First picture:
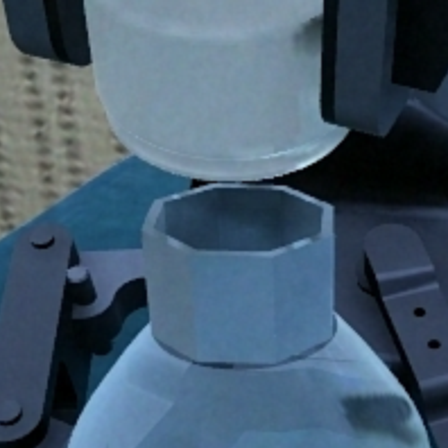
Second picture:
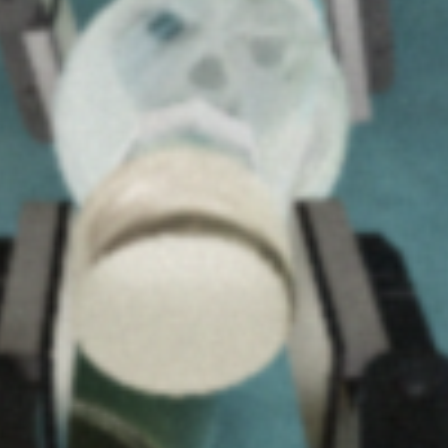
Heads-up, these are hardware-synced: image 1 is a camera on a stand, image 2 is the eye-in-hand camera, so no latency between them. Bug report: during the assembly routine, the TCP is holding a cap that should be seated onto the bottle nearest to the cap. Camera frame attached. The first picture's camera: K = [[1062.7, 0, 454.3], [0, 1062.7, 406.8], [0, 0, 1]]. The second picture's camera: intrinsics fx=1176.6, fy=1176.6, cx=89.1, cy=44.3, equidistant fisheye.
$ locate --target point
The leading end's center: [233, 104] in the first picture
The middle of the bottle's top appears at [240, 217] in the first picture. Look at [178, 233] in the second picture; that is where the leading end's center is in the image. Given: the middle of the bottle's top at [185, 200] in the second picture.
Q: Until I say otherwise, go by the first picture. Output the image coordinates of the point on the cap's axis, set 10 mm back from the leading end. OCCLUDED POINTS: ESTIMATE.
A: [227, 31]
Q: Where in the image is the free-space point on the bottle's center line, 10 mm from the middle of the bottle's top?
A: [236, 142]
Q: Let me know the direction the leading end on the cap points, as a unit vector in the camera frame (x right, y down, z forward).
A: [-0.09, 0.63, 0.77]
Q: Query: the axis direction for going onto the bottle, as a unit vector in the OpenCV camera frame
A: [-0.06, 0.84, 0.54]
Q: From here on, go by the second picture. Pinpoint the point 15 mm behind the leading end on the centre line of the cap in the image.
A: [182, 301]
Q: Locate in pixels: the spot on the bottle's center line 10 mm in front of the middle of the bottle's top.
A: [181, 221]
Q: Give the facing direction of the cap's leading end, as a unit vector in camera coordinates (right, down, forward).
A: [0.03, -0.48, 0.88]
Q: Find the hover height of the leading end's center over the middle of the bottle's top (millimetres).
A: 14.8 mm
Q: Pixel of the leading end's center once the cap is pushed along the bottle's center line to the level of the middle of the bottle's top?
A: [185, 201]
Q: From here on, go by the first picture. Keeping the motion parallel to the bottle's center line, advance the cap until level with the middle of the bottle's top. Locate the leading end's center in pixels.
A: [239, 217]
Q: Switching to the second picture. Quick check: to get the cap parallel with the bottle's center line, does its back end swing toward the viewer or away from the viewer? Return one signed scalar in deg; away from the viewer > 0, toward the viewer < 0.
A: -16
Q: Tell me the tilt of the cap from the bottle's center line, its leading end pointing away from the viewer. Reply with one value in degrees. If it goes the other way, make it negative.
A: -16
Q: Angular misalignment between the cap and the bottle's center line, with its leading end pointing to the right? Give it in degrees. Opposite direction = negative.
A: -9
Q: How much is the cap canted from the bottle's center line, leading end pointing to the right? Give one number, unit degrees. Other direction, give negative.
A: -9
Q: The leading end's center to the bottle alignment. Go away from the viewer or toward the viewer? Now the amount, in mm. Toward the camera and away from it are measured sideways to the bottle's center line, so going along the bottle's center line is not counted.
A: toward, 0.2 mm
